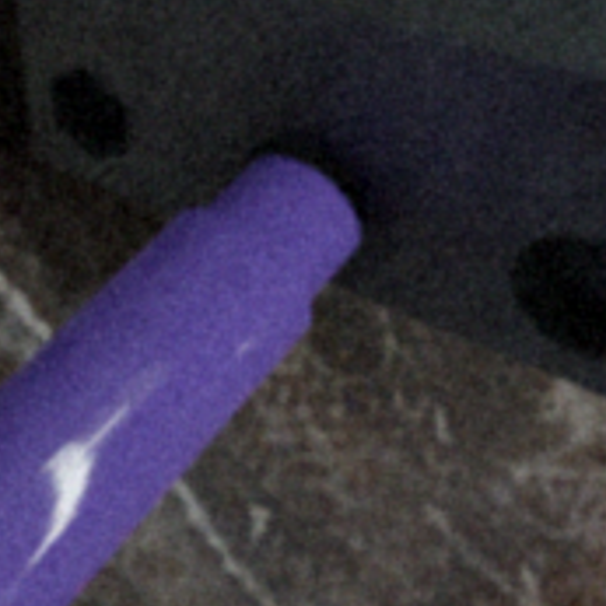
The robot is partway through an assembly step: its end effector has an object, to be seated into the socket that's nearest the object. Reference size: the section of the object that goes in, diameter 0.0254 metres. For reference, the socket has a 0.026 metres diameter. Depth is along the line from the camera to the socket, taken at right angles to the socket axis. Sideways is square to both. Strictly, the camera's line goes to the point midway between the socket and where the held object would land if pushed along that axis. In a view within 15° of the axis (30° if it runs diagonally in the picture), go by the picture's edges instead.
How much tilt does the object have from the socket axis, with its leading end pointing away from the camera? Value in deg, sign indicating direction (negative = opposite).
-11.6
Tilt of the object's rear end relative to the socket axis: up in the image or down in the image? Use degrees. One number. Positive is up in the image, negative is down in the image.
-1.3
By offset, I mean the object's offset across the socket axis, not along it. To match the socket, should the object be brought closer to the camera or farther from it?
Farther
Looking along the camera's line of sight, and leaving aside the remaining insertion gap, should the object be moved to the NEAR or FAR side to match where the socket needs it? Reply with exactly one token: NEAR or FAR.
FAR
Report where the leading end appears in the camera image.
(304, 203)
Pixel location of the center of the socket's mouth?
(300, 192)
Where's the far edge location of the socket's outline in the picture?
(269, 223)
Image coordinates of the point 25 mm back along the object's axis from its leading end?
(226, 286)
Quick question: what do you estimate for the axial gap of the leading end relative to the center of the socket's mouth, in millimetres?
6
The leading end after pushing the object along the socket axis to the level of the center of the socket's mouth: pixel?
(319, 188)
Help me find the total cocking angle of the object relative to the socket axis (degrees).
11.7
